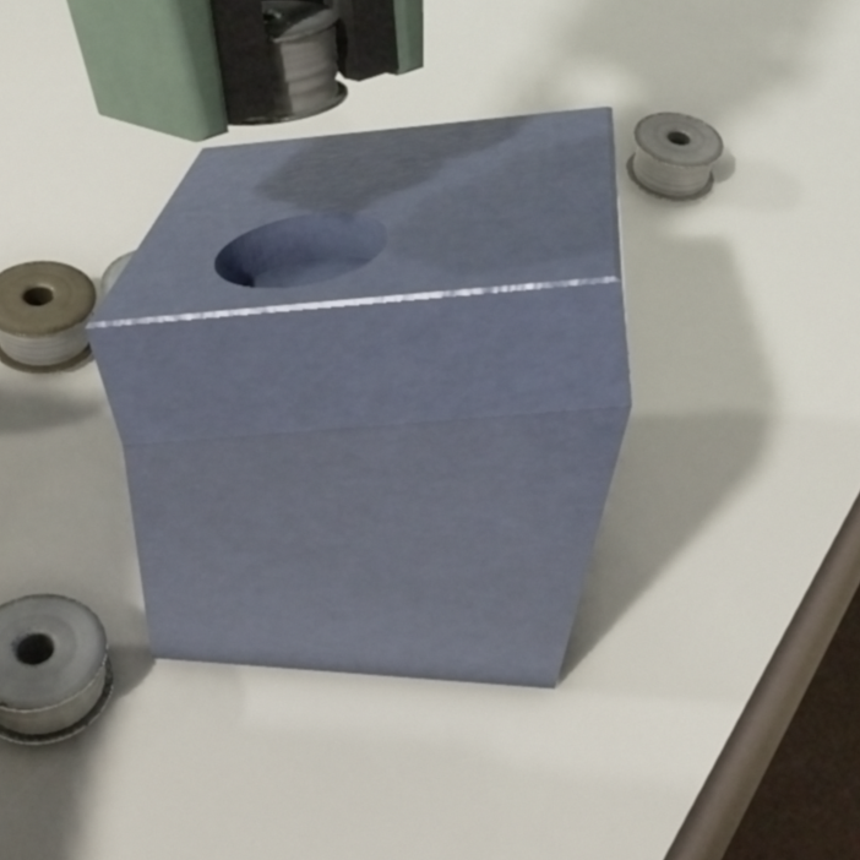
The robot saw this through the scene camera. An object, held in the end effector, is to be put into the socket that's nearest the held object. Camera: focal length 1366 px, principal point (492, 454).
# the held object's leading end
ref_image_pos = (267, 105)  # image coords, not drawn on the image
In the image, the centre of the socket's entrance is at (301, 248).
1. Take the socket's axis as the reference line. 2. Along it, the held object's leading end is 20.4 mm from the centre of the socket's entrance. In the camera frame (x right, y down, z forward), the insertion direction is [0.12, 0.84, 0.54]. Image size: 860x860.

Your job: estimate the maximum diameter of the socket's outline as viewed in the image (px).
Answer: 177
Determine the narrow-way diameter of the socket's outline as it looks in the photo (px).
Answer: 69
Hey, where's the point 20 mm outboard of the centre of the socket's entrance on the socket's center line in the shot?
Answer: (272, 111)
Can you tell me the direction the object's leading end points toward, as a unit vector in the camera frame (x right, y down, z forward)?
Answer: [0.05, 0.86, 0.51]
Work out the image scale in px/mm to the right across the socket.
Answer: 7.1
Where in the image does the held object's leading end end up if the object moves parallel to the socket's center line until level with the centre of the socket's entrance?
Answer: (298, 244)
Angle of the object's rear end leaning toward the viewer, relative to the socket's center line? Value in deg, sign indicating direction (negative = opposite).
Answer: -1
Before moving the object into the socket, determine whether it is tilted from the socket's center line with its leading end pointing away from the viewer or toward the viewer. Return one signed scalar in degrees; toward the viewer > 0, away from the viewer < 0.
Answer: 1
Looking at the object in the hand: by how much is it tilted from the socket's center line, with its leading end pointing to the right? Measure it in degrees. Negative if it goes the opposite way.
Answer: -4
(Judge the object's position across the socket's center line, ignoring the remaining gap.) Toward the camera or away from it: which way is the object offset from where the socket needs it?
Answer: Away
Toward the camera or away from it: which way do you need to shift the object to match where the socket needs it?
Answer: Toward
